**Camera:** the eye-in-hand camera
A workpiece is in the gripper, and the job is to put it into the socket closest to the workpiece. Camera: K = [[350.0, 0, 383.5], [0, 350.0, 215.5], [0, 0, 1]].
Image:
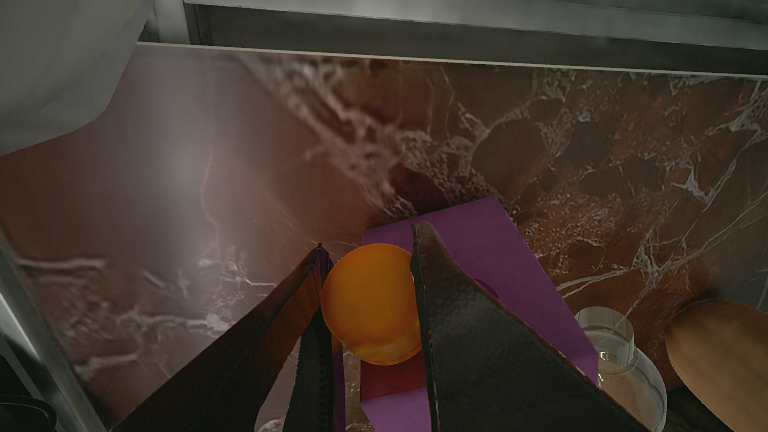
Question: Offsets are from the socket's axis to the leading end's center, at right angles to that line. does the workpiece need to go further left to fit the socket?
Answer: no
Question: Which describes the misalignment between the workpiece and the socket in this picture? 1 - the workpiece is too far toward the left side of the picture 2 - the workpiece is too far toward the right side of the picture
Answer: 1
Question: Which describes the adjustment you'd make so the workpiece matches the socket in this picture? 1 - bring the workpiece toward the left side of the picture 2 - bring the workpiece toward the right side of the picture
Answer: 2
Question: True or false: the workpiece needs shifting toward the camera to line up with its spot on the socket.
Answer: False
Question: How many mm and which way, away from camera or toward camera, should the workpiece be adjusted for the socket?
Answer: 0.9 mm away from the camera.
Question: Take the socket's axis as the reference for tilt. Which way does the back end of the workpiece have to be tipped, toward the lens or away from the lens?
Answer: Away from the lens
